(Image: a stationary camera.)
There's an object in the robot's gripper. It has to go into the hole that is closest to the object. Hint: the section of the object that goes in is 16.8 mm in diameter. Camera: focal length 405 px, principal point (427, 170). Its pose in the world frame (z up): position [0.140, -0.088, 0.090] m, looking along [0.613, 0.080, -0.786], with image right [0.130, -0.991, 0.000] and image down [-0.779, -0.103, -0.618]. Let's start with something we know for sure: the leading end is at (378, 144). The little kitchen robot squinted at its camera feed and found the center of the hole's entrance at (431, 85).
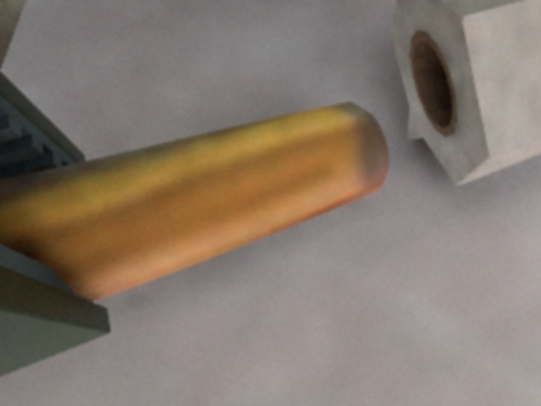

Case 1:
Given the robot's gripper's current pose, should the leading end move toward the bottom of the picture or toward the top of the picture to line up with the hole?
up
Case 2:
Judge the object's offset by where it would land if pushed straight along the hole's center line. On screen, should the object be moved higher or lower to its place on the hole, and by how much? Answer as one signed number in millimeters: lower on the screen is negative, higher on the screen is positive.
+7.2 mm
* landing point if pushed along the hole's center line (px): (455, 118)
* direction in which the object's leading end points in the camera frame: [0.89, -0.28, 0.37]
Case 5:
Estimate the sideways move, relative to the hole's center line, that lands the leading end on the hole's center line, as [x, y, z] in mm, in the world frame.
[8.5, 5.5, 0.0]
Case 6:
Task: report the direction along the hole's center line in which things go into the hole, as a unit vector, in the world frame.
[0.54, -0.84, 0.00]
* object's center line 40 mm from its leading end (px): (106, 218)
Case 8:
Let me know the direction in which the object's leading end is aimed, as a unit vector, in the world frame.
[0.56, -0.82, -0.12]
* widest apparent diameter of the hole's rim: 90 px
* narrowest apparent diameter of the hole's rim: 30 px
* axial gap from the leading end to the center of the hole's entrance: 15.1 mm
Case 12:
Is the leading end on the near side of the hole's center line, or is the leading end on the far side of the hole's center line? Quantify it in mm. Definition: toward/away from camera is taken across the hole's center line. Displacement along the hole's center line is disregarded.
near side, 7.1 mm
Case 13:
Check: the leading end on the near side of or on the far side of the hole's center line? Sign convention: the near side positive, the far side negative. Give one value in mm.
7.1
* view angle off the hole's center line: 70°
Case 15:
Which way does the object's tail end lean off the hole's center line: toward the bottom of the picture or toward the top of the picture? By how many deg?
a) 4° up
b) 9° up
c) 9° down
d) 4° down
a
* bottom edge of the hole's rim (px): (445, 128)
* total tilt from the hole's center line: 7°
